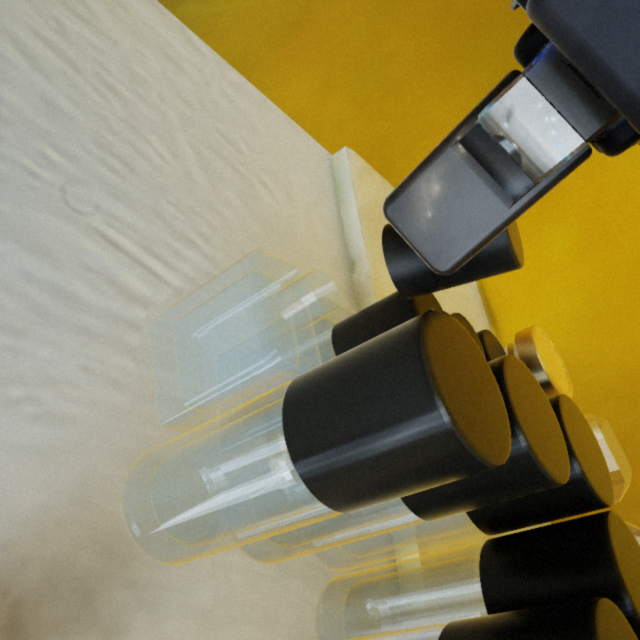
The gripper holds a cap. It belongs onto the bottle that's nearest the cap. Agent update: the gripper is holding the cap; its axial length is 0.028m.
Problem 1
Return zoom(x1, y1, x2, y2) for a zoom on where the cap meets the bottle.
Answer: zoom(280, 120, 560, 400)
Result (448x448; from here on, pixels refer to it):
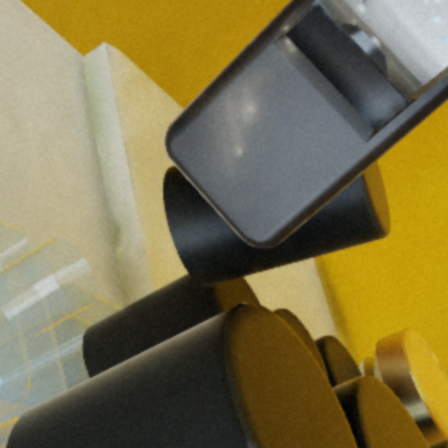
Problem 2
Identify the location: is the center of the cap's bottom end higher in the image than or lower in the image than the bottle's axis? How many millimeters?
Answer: Lower, 3.1 mm
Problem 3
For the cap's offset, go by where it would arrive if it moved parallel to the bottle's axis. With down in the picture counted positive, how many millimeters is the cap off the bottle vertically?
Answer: 3.1 mm
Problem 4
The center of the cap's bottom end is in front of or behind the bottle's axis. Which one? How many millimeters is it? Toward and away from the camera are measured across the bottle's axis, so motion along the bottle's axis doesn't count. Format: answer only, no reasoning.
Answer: Behind, 2.9 mm
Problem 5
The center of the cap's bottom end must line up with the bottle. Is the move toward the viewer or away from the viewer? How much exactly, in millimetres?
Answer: Toward, 2.9 mm
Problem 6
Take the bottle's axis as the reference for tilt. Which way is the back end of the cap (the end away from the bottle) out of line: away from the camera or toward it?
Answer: Away from the camera
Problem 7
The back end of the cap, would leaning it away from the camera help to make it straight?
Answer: No
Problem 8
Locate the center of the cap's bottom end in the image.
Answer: (190, 226)
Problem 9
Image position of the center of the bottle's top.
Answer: (72, 271)
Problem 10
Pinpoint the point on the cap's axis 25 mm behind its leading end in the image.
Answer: (354, 175)
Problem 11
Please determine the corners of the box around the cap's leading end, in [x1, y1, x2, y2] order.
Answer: [163, 166, 215, 286]
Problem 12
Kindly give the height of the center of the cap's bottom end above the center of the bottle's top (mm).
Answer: 20.3 mm
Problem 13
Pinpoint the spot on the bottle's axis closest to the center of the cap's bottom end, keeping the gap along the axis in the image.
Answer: (174, 212)
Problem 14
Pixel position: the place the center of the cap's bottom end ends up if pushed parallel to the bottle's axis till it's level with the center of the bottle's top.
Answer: (89, 283)
